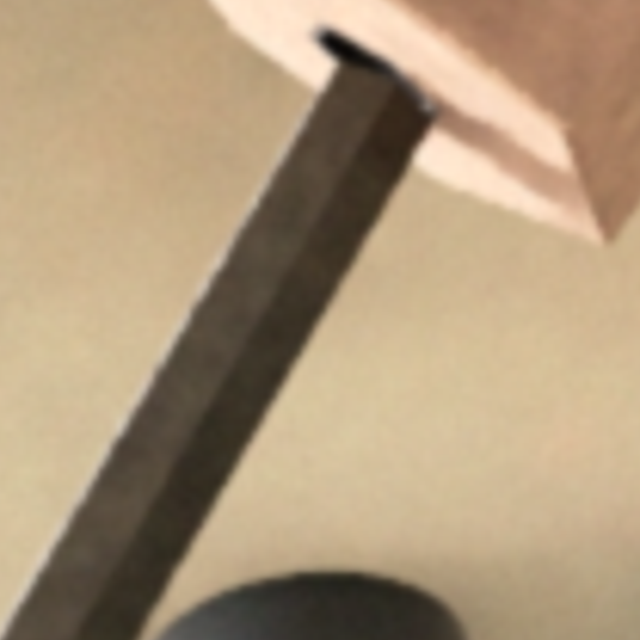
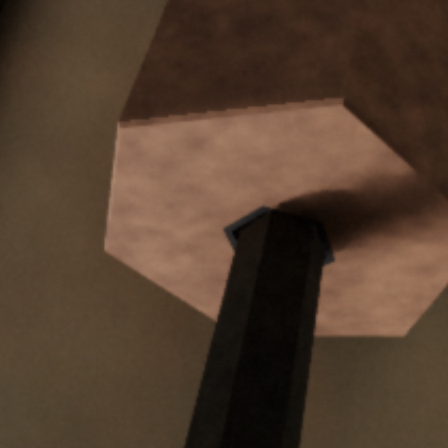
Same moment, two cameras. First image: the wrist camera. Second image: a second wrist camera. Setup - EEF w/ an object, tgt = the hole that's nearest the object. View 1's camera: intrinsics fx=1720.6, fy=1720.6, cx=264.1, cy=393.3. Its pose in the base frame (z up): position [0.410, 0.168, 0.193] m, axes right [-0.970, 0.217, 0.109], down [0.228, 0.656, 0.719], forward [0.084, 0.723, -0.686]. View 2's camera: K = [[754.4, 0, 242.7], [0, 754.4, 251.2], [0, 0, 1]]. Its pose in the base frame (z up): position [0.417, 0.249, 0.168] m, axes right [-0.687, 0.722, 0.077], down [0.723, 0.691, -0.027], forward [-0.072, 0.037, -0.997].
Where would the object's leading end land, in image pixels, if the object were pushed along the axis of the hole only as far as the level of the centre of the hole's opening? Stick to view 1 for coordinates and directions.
(393, 79)
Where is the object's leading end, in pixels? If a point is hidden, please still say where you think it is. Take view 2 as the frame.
(282, 243)
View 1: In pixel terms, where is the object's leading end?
(379, 98)
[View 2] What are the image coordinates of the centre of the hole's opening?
(279, 244)
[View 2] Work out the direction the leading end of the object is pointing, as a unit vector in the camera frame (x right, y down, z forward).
[0.17, -0.68, 0.72]
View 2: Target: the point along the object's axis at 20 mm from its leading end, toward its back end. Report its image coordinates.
(255, 382)
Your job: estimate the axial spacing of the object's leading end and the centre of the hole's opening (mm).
1.9 mm
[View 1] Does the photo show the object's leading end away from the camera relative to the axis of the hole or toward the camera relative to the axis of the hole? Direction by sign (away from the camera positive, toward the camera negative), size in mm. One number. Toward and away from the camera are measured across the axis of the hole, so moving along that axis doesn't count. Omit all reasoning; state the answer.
-2.5
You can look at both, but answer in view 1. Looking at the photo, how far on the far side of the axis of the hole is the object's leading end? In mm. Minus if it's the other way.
-2.5
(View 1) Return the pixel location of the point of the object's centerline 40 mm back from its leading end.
(127, 532)
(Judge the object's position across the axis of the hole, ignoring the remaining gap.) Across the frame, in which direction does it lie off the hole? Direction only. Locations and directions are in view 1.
right
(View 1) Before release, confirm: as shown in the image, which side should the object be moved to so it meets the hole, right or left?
Left
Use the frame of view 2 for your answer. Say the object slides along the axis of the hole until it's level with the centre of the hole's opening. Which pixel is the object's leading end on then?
(284, 230)
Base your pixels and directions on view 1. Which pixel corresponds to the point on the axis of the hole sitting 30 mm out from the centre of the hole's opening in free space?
(161, 373)
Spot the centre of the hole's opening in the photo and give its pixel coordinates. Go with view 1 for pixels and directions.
(374, 73)
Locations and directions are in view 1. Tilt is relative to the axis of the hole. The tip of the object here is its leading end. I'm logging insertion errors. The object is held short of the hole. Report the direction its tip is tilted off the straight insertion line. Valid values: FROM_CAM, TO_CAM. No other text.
FROM_CAM
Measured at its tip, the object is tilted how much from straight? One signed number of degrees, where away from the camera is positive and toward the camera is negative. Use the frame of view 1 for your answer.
+9°
